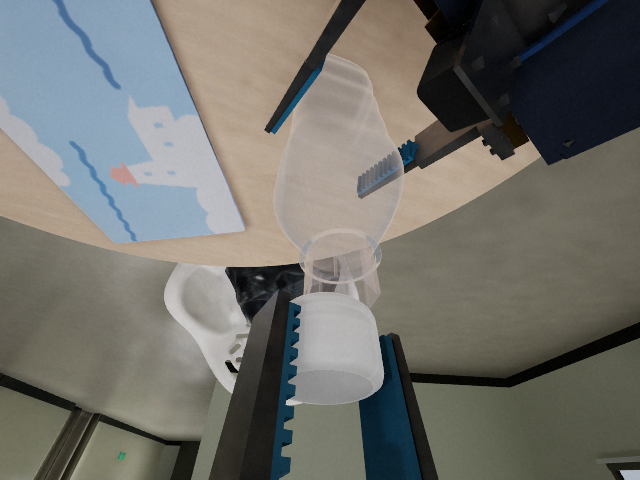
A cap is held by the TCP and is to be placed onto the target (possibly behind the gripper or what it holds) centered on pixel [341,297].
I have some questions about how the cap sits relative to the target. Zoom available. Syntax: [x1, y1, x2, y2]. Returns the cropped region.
[250, 240, 430, 420]
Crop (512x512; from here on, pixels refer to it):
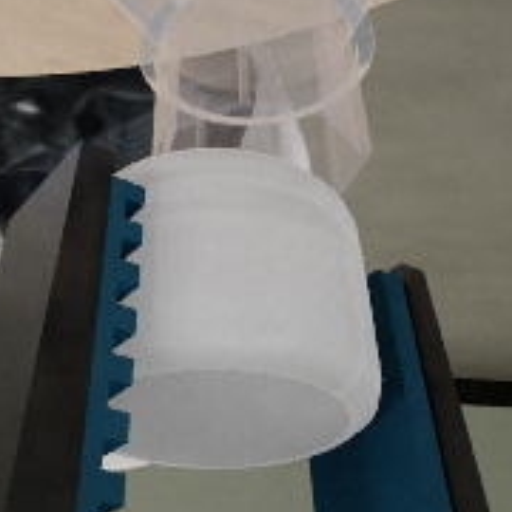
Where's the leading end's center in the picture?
(213, 221)
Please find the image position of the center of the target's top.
(259, 163)
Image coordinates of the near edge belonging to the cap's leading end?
(206, 139)
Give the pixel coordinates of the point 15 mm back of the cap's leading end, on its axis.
(213, 351)
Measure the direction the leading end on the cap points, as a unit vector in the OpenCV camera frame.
[0.01, -0.67, 0.74]
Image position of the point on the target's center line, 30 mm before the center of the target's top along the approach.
(275, 437)
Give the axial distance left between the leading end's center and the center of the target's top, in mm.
7.4
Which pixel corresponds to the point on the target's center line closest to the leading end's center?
(263, 218)
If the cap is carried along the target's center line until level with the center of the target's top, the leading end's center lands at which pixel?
(212, 166)
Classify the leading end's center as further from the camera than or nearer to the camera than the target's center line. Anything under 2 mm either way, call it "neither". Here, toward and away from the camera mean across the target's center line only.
neither
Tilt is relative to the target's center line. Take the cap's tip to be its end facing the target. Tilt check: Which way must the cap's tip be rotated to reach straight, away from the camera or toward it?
The tip must be rotated 4° toward the camera.
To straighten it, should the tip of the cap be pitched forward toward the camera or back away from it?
The tip should be pitched forward toward the camera.
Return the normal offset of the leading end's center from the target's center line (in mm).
5.9
